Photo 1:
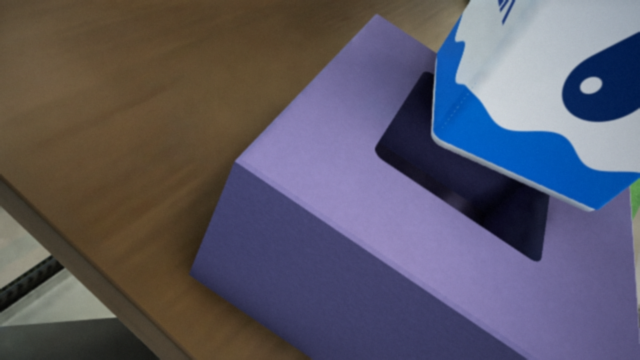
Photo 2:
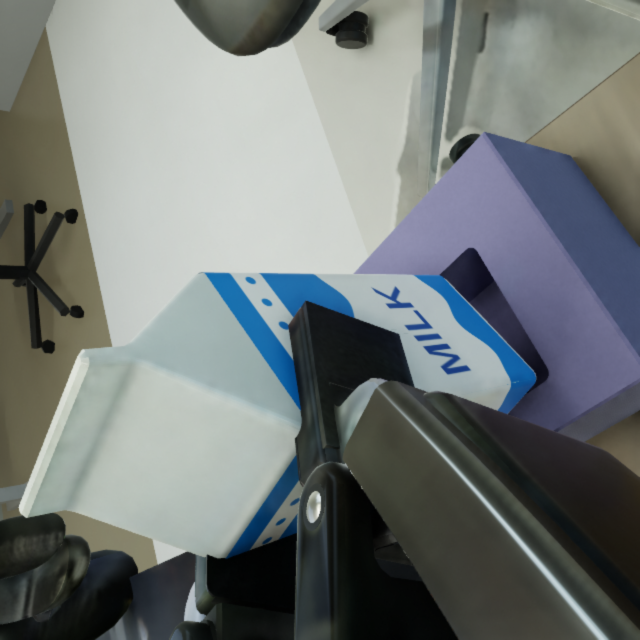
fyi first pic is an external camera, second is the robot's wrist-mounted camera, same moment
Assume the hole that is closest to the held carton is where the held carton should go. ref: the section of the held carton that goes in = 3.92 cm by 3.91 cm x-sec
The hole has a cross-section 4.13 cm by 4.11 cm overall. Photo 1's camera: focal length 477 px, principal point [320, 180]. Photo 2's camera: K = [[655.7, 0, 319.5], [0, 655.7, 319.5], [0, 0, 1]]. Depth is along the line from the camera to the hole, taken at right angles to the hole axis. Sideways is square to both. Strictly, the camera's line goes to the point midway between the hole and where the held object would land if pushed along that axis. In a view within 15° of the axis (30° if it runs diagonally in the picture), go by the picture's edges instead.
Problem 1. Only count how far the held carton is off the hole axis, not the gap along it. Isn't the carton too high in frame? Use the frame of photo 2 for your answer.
No
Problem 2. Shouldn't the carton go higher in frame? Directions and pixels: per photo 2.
Yes
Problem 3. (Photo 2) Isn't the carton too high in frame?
No
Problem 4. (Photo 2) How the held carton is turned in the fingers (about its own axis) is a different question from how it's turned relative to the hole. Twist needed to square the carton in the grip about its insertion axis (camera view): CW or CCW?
CW
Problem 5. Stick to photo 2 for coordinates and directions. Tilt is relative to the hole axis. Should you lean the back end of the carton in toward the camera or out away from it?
away
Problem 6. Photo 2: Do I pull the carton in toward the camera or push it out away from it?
Push it out away from the camera, 1 mm.
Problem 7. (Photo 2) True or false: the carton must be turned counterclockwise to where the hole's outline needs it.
False
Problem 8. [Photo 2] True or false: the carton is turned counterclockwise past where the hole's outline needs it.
True
